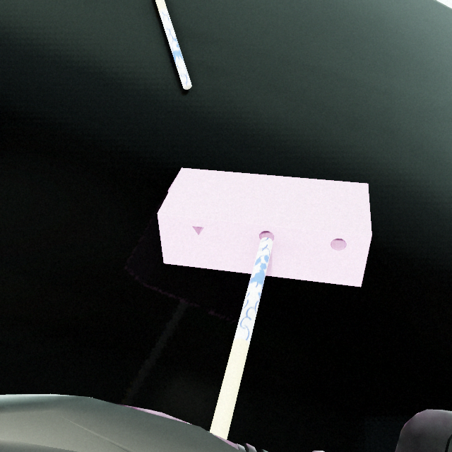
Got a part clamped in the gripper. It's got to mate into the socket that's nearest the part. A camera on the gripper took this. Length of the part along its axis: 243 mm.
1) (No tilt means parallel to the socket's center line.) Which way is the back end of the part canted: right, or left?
It's canted left.

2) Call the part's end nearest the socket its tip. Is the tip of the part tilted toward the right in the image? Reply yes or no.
yes

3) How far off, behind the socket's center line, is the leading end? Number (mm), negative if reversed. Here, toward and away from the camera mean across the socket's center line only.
2.2

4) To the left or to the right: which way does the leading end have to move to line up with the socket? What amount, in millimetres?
left, 0.6 mm
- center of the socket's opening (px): [266, 236]
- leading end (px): [266, 241]
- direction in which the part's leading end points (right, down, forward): [0.22, -0.59, 0.78]
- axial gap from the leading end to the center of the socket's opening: 1.2 mm
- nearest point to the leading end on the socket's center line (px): [266, 238]
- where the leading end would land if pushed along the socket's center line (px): [267, 240]
